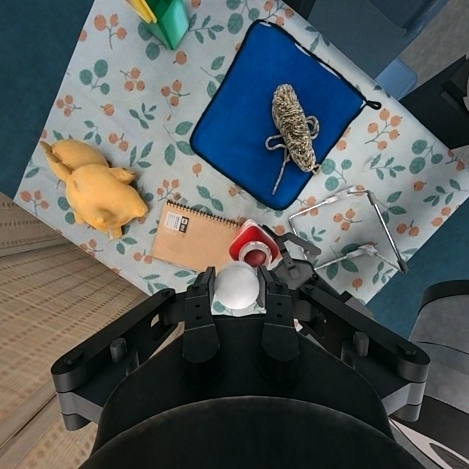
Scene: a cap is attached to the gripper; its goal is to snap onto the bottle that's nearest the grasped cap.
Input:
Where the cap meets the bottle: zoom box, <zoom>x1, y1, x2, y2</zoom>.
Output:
<zoom>180, 230, 310, 360</zoom>
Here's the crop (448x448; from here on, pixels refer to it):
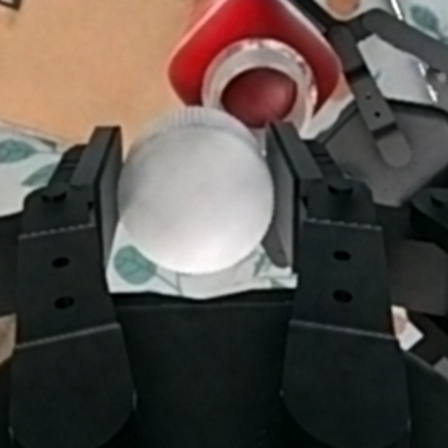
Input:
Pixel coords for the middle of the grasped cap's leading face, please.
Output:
(194, 176)
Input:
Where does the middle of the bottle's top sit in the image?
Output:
(262, 109)
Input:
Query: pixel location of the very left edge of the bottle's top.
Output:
(211, 111)
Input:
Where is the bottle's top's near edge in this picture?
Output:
(259, 60)
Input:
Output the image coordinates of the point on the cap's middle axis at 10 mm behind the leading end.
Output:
(195, 190)
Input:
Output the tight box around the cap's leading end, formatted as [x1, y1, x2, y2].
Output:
[122, 106, 266, 245]
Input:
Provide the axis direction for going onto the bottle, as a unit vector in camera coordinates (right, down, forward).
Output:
[0.06, -0.16, 0.99]
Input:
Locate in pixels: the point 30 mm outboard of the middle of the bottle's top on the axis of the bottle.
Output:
(270, 145)
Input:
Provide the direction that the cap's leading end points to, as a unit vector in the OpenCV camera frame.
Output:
[0.00, -0.10, 1.00]
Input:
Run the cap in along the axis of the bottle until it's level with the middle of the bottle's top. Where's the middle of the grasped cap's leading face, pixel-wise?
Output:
(198, 137)
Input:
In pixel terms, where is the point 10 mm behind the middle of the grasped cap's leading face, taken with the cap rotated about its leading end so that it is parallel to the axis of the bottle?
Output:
(193, 193)
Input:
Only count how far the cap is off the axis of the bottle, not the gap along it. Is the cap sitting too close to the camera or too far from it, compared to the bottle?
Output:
Too far
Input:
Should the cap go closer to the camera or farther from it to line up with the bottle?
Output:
Closer
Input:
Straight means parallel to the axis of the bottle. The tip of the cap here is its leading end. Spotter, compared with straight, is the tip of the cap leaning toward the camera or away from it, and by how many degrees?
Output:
Away from the camera, 3.6°
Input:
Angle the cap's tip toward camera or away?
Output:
toward
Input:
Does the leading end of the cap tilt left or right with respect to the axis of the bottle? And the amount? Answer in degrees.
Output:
3.5 deg left
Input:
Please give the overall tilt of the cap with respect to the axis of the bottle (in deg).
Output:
5.0
